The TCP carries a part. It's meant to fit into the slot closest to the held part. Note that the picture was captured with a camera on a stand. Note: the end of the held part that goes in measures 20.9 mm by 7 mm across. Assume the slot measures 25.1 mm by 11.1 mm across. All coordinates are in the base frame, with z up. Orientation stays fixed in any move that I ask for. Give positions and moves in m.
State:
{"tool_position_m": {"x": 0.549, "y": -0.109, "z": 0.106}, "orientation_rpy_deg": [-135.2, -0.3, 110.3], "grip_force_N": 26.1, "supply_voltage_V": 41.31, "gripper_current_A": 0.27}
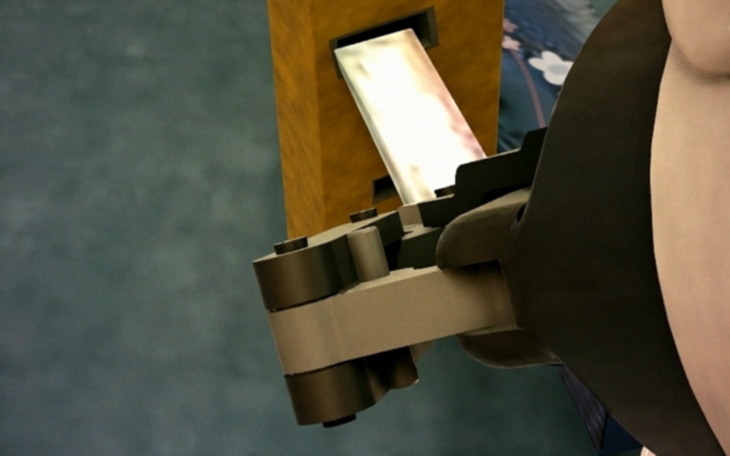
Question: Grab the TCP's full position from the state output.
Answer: {"x": 0.549, "y": -0.109, "z": 0.106}

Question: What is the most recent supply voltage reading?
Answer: 41.31 V
